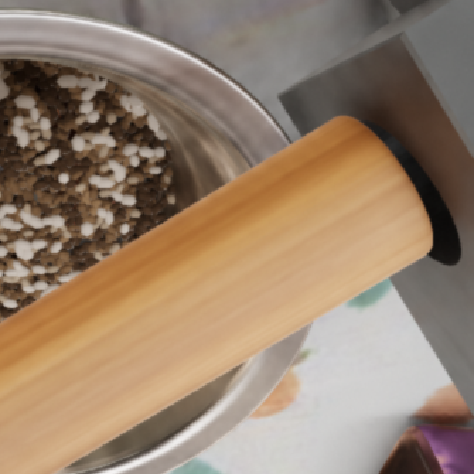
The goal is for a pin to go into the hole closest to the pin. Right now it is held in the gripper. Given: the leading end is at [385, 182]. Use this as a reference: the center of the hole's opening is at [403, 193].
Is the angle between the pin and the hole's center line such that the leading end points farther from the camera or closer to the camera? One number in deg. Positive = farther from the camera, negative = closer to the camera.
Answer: -1

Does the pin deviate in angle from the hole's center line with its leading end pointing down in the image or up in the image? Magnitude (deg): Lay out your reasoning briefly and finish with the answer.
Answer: Leading end at [385, 182]
50 mm back along its center line: [121, 340]
If it were straight, that would be at [124, 345]
The difference has a component of 5.7 px up in the image
At about 6.01 px/mm, that's 5.7 / 6.01 = 0.9 mm
Its back end leans asin(0.9 / 50) = 1° that way, so its leading end points down in the image
Final answer: 1° down

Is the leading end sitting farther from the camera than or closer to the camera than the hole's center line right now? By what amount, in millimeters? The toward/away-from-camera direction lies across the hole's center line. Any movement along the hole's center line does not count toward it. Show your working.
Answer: Leading end at [385, 182], hole at [403, 193]
Gap along the axis ≈ 1.9 mm
Pushed straight in, it lands at [395, 176]
Its miss has a component of 3.1 px closer to the camera
Scale that way ≈ 1.96 px/mm
Offset = 3.1 / 1.96 = 1.6 mm
Final answer: 1.6 mm closer

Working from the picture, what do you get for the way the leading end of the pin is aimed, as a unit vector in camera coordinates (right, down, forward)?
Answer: [0.85, -0.52, -0.10]
